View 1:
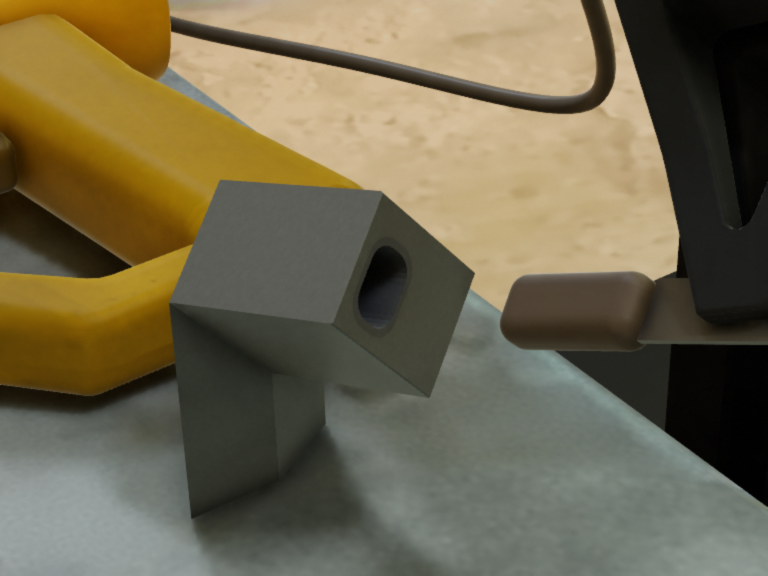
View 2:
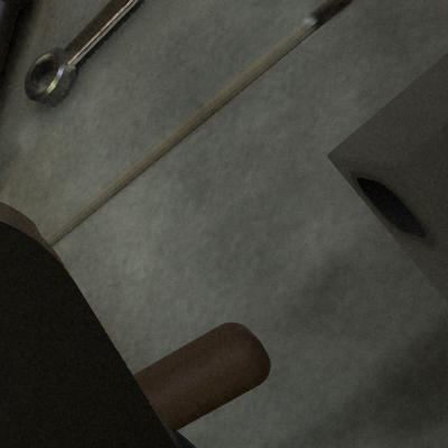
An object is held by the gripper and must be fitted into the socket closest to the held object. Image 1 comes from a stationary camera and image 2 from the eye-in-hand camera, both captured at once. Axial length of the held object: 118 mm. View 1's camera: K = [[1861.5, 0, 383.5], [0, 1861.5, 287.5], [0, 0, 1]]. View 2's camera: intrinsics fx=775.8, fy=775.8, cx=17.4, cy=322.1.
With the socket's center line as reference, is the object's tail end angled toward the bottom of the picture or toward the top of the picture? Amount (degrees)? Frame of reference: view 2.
10° up
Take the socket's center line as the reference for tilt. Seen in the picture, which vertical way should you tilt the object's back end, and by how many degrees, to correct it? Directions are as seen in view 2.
Down, 10°
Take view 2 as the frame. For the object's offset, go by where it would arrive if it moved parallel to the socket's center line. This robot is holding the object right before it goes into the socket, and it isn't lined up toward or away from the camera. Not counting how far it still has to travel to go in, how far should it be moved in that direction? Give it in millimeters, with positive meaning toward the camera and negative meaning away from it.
+1.8 mm
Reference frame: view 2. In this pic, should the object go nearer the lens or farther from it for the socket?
Nearer
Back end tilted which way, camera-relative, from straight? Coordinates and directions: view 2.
Toward the camera.
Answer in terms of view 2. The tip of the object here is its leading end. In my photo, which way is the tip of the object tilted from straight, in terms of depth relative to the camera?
Away from the camera
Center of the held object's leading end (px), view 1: (514, 311)
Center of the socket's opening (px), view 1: (382, 287)
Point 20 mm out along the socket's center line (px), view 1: (463, 296)
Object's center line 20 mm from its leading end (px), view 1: (593, 311)
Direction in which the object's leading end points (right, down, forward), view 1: [-0.66, 0.01, 0.75]
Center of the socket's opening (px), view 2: (390, 207)
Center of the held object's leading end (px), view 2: (259, 342)
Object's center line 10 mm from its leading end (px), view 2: (207, 372)
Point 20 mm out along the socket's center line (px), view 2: (289, 289)
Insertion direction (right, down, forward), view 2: [0.73, -0.65, -0.22]
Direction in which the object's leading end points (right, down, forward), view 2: [0.84, -0.51, -0.17]
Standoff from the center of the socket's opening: 29.4 mm
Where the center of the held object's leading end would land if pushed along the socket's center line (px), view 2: (405, 226)
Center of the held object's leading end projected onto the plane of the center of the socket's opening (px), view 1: (393, 297)
